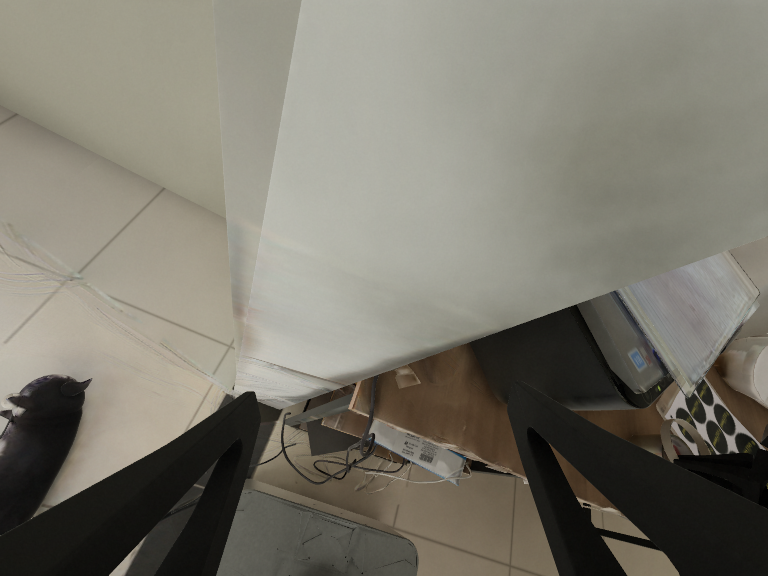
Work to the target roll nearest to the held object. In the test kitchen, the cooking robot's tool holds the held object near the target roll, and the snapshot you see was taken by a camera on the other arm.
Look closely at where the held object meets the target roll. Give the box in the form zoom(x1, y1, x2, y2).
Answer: zoom(568, 360, 768, 560)
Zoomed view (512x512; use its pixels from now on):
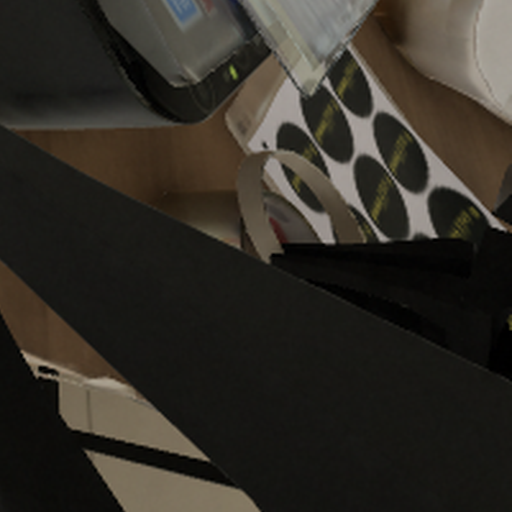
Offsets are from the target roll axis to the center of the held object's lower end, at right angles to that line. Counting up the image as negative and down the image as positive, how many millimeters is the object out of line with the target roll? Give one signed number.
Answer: -24 mm
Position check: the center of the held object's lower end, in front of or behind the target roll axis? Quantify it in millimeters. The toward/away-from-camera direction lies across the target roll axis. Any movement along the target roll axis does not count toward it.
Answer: Unclear from this view: probably between 1 mm behind and 12 mm behind. I'd look again from closer, or from another side.
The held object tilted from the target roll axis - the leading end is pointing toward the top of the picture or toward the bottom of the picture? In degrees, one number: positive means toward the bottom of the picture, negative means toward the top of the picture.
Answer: 4
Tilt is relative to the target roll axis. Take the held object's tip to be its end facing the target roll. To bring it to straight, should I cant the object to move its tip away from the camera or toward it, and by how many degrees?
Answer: Tip toward the camera, 3°
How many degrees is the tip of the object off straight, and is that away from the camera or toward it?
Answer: 3°, away from the camera
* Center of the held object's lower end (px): (292, 228)
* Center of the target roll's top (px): (293, 273)
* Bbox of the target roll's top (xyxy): [241, 189, 346, 364]
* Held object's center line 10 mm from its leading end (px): (312, 228)
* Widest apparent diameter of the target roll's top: 186 px
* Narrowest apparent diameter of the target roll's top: 83 px
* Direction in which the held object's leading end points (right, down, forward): [-0.36, 0.45, 0.82]
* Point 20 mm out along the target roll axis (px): (336, 277)
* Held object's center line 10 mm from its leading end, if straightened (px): (313, 229)
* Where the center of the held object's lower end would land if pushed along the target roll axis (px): (282, 228)
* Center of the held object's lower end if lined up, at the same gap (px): (304, 274)
